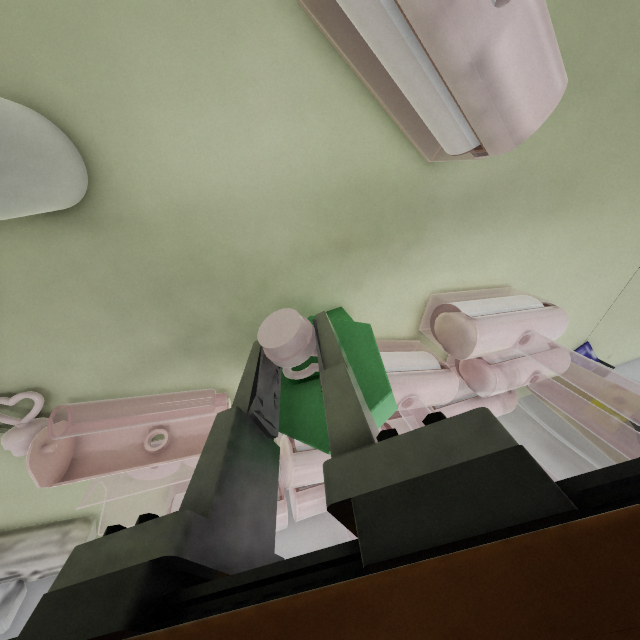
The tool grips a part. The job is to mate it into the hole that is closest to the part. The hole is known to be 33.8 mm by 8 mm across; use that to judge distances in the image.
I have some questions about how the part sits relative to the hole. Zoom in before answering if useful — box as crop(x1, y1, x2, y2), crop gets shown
crop(260, 300, 380, 420)
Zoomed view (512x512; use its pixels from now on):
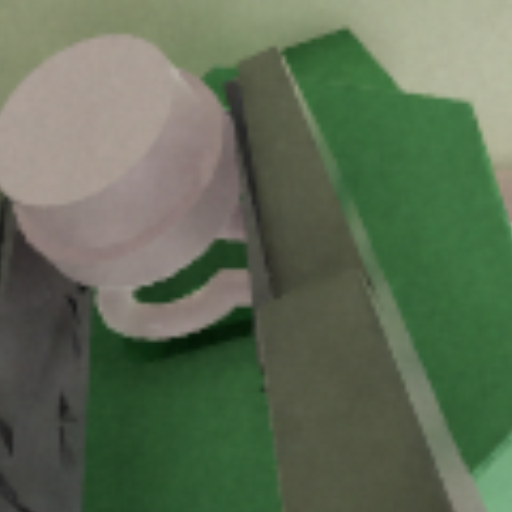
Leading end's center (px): (246, 307)
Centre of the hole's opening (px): (246, 304)
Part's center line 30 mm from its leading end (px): (127, 171)
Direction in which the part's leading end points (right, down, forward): [0.37, 0.59, 0.71]
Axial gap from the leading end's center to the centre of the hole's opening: 3 mm
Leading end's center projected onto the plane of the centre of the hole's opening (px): (253, 315)

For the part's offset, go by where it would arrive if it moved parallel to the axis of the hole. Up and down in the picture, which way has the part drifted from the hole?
Down

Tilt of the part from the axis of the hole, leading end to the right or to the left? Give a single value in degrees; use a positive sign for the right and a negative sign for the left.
+2

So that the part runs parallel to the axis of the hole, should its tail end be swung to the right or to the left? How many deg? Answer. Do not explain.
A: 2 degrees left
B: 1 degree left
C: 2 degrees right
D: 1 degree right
C

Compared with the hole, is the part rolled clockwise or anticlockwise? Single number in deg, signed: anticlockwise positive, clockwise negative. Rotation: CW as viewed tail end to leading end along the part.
0

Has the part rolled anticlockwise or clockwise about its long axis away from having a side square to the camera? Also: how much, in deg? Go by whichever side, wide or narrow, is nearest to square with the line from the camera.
Clockwise, 30 degrees

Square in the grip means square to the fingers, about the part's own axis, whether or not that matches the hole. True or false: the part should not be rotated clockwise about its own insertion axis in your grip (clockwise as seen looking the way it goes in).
True

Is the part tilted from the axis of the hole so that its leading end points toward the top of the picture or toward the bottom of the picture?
Down
